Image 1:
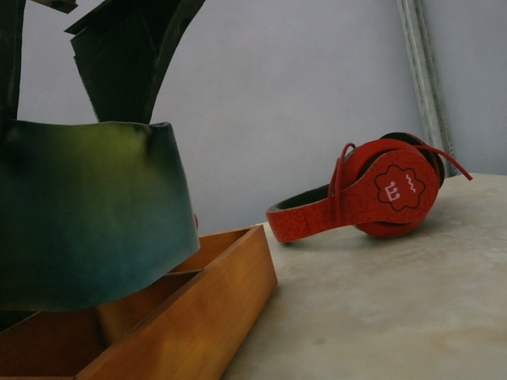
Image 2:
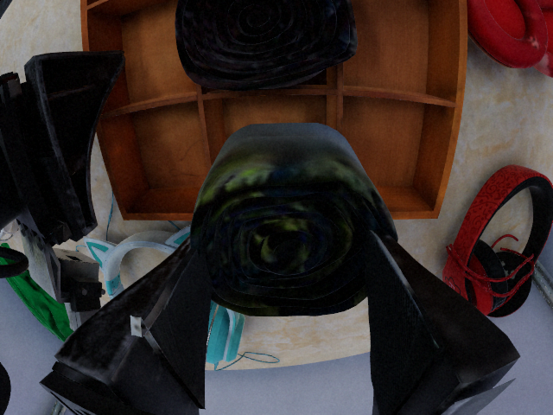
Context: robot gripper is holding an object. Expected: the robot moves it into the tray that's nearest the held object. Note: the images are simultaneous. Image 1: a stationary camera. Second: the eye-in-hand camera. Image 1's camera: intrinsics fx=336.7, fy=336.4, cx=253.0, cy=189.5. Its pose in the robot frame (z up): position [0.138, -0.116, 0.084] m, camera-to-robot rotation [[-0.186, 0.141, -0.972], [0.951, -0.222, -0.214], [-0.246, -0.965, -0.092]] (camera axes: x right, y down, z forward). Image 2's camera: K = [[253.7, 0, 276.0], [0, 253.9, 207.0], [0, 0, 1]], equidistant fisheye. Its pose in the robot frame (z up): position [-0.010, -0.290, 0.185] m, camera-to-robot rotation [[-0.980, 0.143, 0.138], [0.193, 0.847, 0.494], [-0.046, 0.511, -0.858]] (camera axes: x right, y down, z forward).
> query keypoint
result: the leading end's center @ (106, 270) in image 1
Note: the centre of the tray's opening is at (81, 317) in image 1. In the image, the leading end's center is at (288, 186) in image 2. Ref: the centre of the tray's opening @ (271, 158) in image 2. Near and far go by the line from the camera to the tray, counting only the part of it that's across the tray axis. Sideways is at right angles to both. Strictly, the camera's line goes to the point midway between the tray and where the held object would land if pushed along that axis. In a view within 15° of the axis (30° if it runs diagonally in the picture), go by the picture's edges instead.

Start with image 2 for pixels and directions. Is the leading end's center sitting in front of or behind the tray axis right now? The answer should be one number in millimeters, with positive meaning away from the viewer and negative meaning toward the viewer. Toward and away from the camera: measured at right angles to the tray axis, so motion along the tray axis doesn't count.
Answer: 10.3

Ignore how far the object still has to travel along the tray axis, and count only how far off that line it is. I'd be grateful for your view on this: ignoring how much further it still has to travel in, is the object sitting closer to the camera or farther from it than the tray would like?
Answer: farther

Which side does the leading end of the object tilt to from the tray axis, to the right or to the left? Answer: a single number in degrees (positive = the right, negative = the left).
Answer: -1

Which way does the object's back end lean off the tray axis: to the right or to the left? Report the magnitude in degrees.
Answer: Right, 1°
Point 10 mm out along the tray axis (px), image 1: (75, 296)
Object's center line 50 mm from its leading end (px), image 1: (83, 166)
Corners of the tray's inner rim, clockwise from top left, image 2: (202, 100), (337, 94), (331, 212), (219, 214)
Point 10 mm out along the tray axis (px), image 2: (270, 164)
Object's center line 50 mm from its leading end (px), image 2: (289, 246)
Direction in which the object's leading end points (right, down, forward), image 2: [0.03, -0.58, 0.81]
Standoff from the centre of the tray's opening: 17.1 mm
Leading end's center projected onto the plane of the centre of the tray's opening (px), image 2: (288, 175)
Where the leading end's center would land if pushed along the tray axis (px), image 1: (116, 304)
